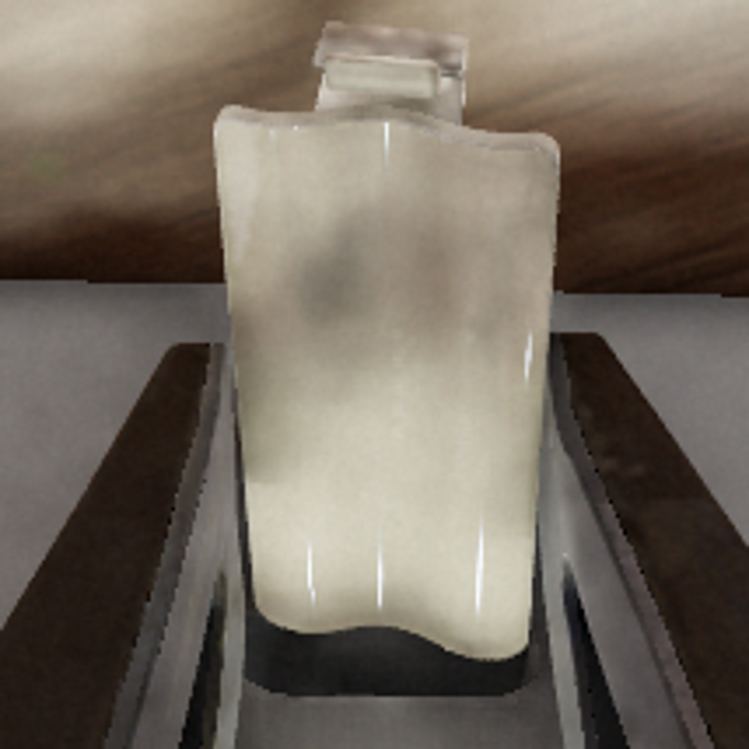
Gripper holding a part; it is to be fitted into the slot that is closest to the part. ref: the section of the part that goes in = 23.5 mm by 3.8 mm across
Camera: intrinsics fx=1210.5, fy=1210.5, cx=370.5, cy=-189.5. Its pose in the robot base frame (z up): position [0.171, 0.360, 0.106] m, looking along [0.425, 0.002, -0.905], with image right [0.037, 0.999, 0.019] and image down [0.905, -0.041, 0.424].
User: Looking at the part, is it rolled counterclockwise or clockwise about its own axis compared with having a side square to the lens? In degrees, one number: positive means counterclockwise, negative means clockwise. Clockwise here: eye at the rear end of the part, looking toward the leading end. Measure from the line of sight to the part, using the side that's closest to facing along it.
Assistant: -9
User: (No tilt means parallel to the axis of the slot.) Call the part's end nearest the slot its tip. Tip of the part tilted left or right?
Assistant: Right
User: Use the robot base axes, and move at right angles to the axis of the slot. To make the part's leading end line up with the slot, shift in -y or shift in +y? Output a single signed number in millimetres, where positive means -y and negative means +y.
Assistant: 0
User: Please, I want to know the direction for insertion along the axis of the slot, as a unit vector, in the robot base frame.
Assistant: [1.00, -0.09, 0.00]
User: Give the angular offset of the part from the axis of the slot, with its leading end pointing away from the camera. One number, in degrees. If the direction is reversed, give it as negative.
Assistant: 1
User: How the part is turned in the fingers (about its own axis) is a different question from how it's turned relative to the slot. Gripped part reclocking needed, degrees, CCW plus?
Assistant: +10°
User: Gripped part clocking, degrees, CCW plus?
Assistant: -10°
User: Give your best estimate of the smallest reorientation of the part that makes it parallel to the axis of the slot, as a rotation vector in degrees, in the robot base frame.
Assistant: [0, 0, -4]
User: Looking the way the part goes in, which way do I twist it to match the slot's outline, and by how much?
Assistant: Counterclockwise, 10°
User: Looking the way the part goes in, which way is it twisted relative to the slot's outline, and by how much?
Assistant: Clockwise, 10°
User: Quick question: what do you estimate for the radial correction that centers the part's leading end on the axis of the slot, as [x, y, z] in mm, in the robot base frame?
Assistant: [0.0, 0.0, 0.0]
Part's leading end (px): x=390, y=636
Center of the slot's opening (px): x=389, y=654
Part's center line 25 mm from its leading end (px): x=388, y=439
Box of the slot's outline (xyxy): [237, 614, 539, 696]
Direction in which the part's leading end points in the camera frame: [0.01, 0.90, 0.43]
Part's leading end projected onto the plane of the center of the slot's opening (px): x=389, y=654
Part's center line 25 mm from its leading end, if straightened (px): x=408, y=439
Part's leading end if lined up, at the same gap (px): x=391, y=636
